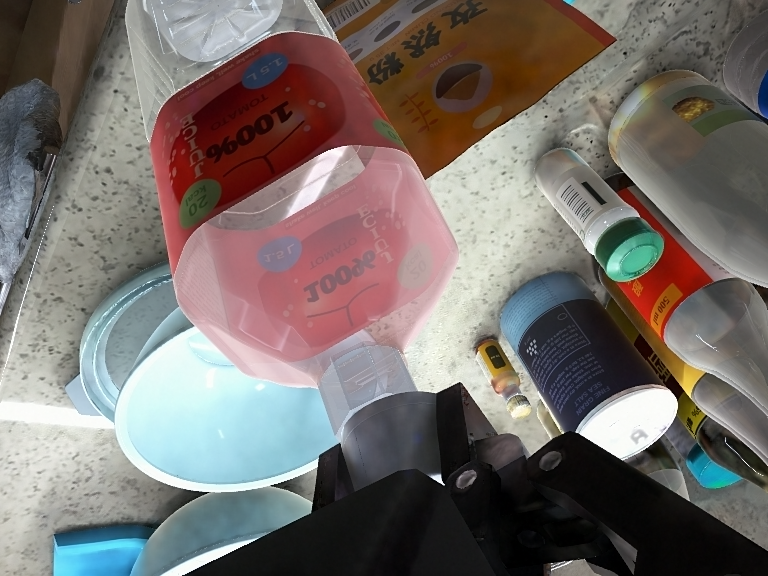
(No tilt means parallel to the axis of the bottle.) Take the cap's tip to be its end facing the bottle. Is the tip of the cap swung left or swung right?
It's swung right.
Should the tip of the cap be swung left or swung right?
It should be swung left.
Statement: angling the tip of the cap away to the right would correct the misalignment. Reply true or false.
false
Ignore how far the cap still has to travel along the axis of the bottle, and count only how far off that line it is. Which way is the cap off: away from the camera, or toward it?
toward
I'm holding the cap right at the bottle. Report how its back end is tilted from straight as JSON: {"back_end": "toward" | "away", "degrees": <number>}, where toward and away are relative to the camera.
{"back_end": "away", "degrees": 3}
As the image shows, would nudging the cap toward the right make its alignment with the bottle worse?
Yes
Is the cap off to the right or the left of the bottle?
It's off to the right.
